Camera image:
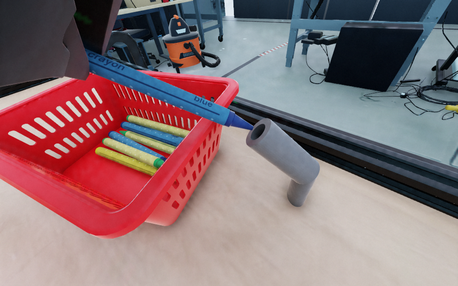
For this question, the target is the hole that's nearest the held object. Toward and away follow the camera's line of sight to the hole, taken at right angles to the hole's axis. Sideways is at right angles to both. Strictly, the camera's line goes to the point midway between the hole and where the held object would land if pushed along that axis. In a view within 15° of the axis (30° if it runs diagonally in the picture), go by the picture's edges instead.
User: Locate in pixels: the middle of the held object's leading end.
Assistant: [253, 128]

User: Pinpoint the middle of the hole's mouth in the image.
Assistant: [257, 131]

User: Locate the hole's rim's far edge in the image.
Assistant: [254, 129]

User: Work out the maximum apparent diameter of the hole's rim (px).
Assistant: 20

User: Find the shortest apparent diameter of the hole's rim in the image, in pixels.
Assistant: 9

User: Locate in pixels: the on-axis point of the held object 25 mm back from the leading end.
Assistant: [204, 108]

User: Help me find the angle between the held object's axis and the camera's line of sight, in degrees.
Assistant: 73

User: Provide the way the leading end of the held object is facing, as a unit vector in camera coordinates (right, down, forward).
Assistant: [0.92, 0.35, 0.20]

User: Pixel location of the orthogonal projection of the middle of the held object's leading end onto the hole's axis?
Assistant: [253, 128]

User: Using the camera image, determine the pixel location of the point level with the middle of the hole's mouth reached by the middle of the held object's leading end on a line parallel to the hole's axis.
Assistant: [257, 131]

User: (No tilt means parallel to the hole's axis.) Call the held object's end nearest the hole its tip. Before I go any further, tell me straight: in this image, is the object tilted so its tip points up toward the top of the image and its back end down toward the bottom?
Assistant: Yes

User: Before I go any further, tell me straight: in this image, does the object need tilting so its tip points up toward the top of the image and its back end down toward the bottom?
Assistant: No

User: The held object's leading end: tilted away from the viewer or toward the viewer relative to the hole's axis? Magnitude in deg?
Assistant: 7° toward

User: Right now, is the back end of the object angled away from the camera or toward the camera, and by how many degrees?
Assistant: Away from the camera, 7 degrees

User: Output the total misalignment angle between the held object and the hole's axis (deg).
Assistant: 17
